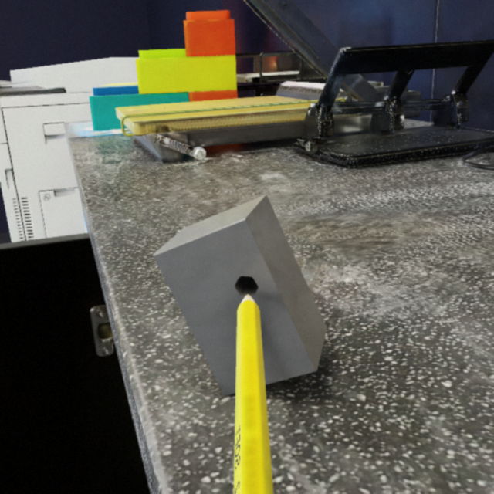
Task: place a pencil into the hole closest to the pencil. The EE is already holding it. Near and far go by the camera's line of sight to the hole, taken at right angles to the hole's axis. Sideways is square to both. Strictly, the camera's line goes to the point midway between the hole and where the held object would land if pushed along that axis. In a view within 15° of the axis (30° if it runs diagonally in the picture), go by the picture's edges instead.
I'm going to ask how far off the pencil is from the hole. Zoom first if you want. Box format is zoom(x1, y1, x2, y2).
zoom(180, 250, 280, 350)
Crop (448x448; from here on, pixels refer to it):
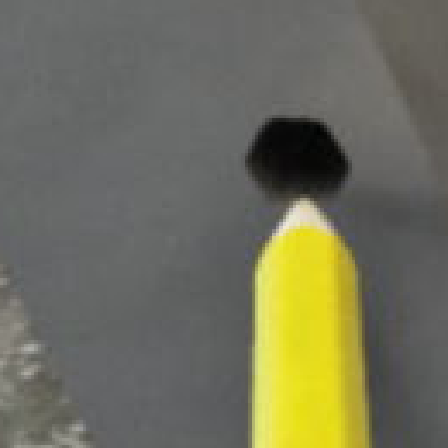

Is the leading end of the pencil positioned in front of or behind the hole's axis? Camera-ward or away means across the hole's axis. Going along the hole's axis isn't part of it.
Behind

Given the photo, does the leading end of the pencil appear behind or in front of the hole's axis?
Behind

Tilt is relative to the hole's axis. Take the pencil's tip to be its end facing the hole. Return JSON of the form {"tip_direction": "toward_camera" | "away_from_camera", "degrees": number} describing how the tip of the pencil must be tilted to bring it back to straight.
{"tip_direction": "toward_camera", "degrees": 8.8}

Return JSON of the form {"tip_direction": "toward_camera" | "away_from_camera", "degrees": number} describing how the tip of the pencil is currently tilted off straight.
{"tip_direction": "away_from_camera", "degrees": 8.8}

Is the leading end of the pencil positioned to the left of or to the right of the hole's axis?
Right

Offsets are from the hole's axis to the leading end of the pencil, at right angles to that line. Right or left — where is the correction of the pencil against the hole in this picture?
Left

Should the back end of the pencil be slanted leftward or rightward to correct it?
It should be slanted leftward.

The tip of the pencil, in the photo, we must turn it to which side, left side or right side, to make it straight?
right
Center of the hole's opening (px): (297, 164)
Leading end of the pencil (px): (304, 195)
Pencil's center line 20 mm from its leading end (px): (307, 306)
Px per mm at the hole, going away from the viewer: 11.2
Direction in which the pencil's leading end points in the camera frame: [-0.01, -0.31, 0.95]
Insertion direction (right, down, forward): [0.24, -0.33, 0.91]
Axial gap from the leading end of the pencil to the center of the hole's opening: 0.5 mm
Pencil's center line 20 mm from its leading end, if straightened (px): (236, 310)
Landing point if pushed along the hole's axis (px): (305, 193)
